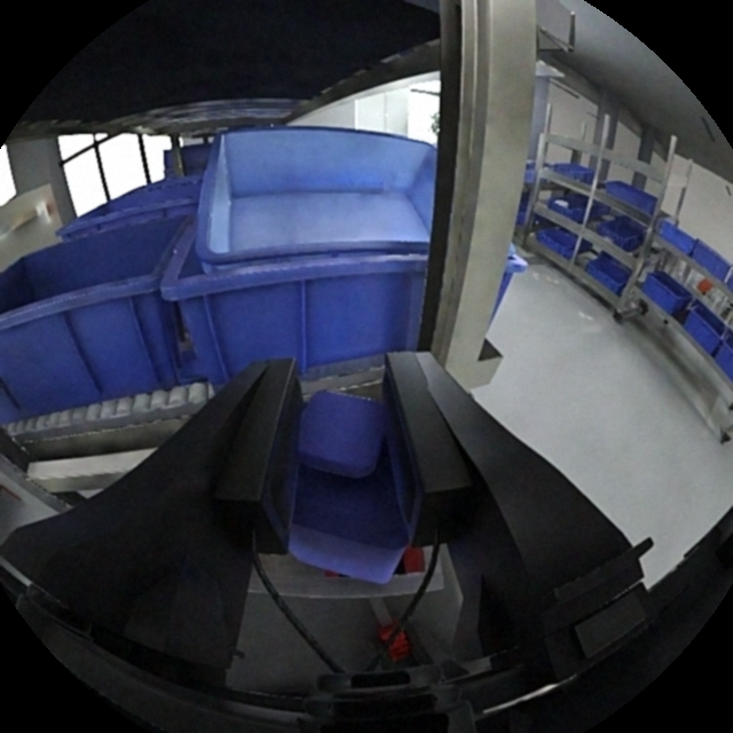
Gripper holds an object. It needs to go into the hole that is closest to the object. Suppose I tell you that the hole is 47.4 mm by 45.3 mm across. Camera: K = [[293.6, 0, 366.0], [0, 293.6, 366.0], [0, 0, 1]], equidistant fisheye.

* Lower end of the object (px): (353, 533)
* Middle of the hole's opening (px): (372, 532)
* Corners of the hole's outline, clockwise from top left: (325, 493), (414, 488), (425, 571), (325, 577)
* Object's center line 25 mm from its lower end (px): (350, 516)
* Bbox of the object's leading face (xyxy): [294, 485, 407, 585]
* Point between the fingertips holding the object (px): (342, 385)
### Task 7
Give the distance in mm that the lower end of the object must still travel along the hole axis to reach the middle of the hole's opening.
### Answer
Unclear when looking along the axis: roughly 0 to 10 mm. A look from the side would settle it.
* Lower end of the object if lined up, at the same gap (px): (373, 531)
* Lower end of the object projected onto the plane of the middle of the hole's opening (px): (353, 535)
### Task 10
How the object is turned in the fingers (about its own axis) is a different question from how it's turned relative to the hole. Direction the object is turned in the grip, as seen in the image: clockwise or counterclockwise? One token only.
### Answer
clockwise
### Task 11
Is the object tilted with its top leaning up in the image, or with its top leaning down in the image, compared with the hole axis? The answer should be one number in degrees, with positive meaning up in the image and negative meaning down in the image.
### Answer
5
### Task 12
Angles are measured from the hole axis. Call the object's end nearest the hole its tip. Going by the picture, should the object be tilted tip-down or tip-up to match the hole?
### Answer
tip-up
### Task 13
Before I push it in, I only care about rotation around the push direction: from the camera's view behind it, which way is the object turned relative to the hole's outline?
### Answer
Clockwise
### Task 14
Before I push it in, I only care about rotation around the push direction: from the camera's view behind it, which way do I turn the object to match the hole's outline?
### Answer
Counterclockwise
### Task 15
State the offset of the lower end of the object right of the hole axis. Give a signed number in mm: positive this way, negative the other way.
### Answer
-10
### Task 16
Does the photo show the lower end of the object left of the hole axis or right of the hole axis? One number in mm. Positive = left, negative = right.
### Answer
10
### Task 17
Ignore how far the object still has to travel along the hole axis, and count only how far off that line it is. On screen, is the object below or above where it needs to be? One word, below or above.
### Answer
below
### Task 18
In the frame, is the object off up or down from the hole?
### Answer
down
